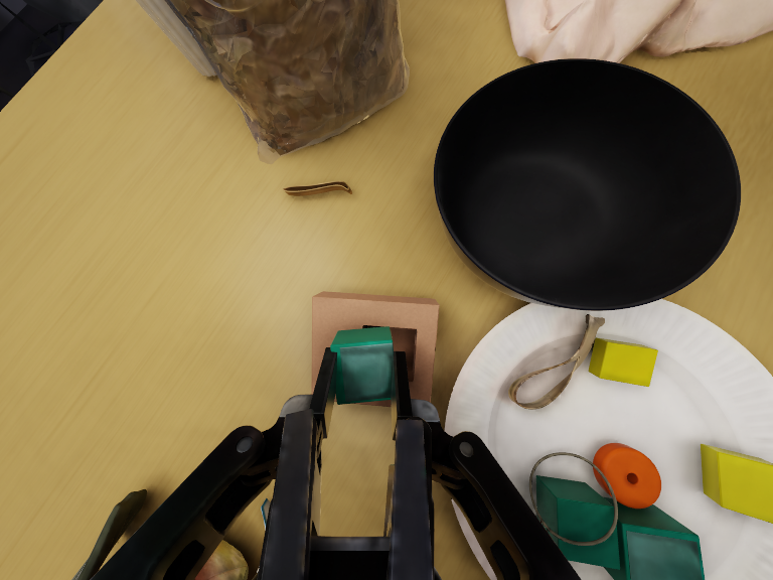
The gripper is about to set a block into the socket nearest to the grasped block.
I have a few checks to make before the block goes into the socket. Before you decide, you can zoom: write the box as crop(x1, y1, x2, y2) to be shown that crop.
crop(270, 270, 430, 430)
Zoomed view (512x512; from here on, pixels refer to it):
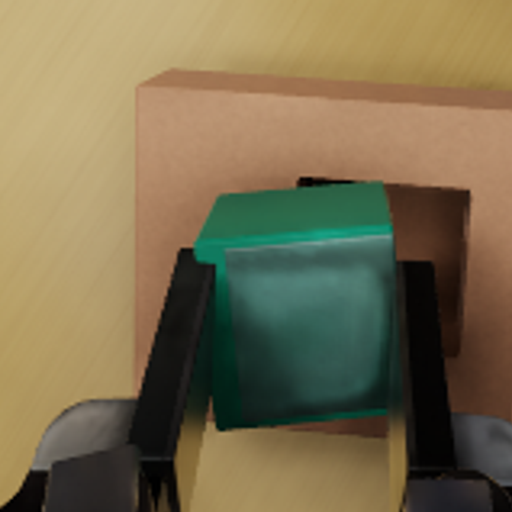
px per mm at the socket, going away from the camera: 4.4
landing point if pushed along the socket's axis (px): [314, 251]
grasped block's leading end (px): [308, 269]
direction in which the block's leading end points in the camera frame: [-0.05, -0.15, 0.99]
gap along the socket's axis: 8.7 mm
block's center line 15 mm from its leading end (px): [305, 303]
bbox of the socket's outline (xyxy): [289, 176, 473, 359]
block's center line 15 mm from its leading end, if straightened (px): [296, 303]
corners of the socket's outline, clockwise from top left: [296, 176], [473, 189], [459, 359], [289, 344]

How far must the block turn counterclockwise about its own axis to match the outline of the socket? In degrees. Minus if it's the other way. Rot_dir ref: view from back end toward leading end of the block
-7

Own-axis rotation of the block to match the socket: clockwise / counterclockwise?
clockwise

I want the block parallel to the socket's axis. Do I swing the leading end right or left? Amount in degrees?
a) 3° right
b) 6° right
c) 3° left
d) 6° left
b

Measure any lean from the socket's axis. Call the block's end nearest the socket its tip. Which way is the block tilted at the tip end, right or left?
Left

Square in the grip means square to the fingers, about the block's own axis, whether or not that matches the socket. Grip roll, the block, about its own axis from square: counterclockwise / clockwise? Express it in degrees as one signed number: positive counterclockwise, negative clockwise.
8
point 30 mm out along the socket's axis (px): [369, 340]
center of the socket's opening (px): [379, 268]
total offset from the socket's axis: 14.2 mm
